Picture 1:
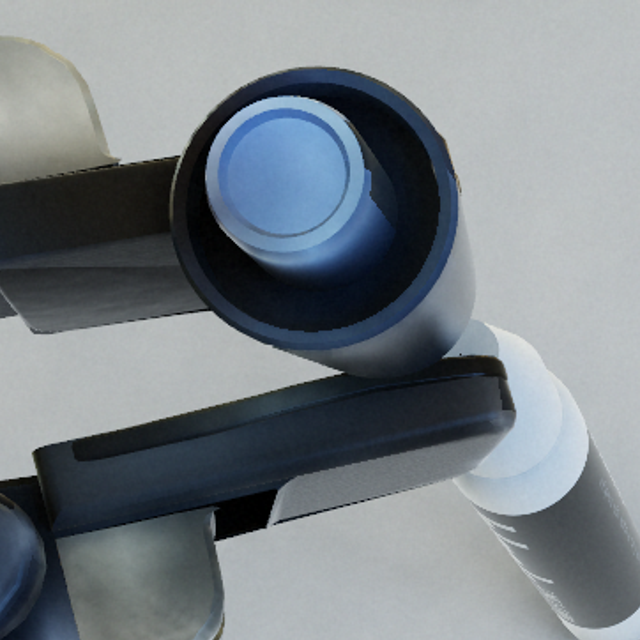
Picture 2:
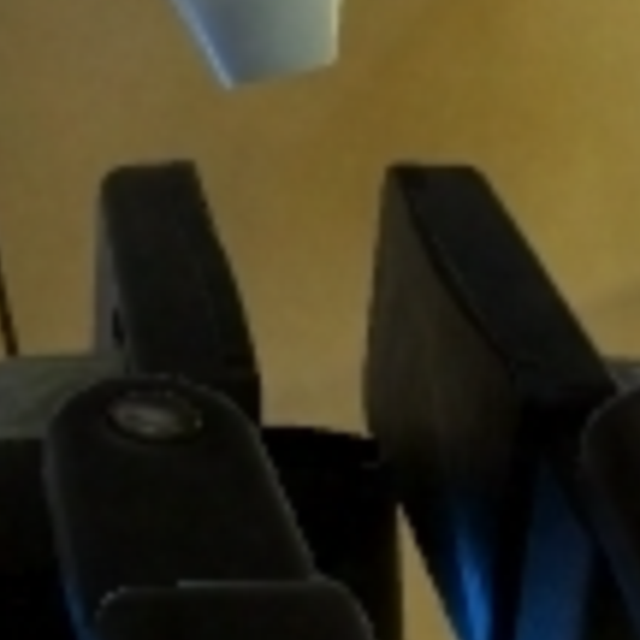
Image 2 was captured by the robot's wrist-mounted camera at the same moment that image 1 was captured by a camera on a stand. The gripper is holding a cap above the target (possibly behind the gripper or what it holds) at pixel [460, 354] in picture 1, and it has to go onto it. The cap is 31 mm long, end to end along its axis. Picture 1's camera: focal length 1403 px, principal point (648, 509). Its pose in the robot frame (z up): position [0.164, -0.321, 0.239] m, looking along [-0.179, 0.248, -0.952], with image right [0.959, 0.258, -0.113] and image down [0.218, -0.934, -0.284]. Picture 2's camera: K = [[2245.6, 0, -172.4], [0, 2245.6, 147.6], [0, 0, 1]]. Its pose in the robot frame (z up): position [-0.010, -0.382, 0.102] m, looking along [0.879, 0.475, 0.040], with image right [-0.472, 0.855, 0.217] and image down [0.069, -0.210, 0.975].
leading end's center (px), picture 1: (384, 288)
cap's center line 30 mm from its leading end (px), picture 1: (286, 176)
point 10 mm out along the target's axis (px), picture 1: (434, 313)
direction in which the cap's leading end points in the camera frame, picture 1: [0.01, 0.07, 1.00]
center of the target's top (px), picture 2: (278, 74)
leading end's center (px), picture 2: (287, 445)
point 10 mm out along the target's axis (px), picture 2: (307, 208)
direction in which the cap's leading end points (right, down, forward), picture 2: [0.02, -1.00, -0.09]
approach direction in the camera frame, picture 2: [-0.22, -0.98, -0.04]
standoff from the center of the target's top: 2.64 cm
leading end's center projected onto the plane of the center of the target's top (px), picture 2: (211, 89)
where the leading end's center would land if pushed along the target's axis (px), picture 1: (461, 402)
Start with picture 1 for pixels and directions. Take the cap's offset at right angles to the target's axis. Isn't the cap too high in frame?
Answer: No
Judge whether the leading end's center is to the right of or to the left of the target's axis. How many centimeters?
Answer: right, 0.03 cm
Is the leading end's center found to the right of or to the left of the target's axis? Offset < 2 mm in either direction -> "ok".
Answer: ok
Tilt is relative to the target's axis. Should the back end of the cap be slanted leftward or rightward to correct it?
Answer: It should be slanted leftward.
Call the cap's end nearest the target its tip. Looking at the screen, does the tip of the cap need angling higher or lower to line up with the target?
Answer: Lower
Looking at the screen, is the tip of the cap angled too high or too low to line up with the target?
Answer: Too high
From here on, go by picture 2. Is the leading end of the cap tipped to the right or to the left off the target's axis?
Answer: right
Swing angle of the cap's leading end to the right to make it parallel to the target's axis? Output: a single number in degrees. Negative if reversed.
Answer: -14
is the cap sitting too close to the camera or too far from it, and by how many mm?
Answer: too close to the camera, 1.8 mm
